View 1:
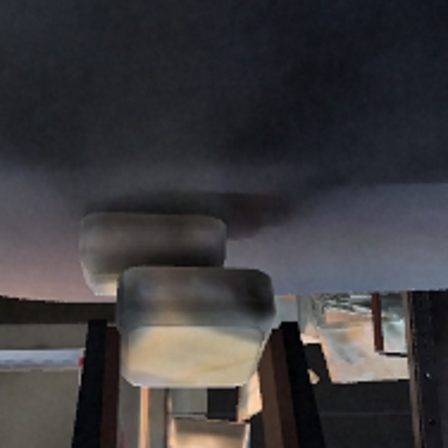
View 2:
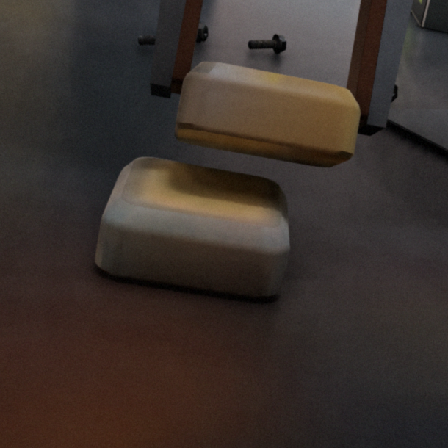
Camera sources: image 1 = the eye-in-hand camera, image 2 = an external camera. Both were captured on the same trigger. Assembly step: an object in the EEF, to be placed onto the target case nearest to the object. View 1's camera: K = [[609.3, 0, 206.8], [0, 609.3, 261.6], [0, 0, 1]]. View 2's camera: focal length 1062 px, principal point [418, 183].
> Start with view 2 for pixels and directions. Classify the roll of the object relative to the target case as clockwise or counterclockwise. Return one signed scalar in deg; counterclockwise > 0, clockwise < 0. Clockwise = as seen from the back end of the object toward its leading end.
+1
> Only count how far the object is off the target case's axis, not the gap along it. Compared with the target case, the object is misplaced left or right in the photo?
Right
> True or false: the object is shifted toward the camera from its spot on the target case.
False
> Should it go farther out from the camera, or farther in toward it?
Farther in toward the camera, 9.5 mm.
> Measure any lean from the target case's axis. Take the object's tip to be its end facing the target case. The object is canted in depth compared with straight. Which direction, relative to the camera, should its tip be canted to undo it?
Away from the camera
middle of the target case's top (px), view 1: [150, 286]
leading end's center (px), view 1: [191, 307]
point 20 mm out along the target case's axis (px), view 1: [149, 368]
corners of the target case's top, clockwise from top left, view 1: [85, 270], [219, 274], [202, 299], [91, 297]
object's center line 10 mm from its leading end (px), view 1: [192, 345]
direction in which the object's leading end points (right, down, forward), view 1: [-0.05, -0.80, 0.59]
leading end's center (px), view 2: [259, 149]
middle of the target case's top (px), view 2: [205, 188]
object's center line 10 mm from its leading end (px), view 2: [268, 100]
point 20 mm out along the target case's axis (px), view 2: [224, 87]
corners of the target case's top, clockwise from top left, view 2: [134, 150], [282, 178], [284, 231], [113, 201]
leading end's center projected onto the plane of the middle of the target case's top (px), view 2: [253, 181]
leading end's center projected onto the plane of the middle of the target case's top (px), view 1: [191, 279]
